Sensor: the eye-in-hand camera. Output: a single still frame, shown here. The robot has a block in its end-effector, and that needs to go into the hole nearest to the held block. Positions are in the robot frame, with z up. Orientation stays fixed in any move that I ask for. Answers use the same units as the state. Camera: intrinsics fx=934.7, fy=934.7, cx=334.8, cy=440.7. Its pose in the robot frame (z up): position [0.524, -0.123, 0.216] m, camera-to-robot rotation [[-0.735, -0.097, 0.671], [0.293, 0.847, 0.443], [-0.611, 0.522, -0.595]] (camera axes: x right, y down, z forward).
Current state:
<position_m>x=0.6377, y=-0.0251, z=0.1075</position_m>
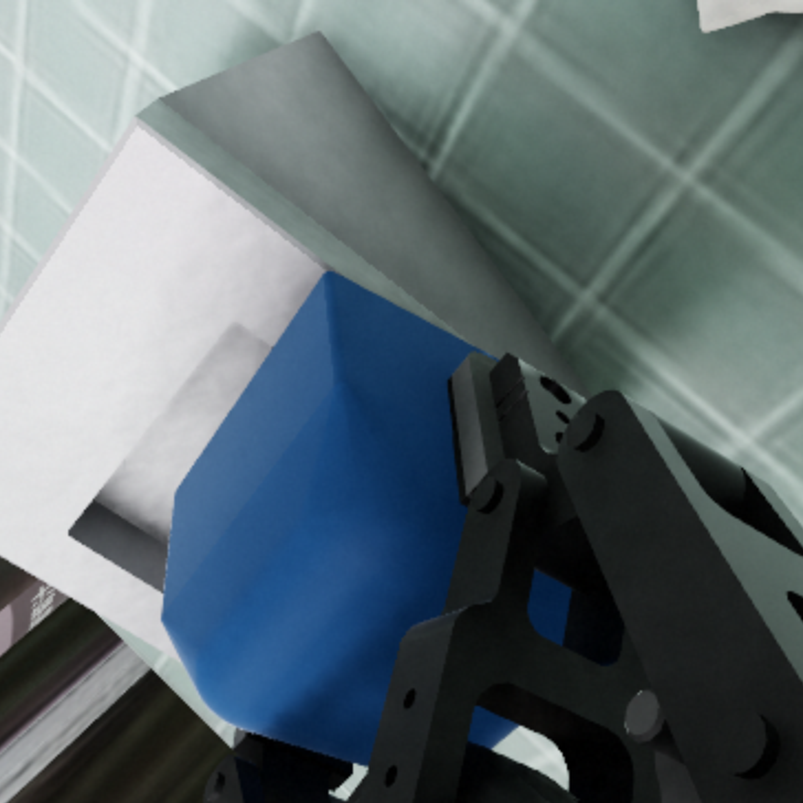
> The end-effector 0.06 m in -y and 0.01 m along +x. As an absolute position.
x=0.6477, y=-0.0851, z=0.1075

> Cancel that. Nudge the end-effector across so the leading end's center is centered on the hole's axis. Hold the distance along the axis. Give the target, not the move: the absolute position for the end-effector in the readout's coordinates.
x=0.6609, y=-0.0109, z=0.1257
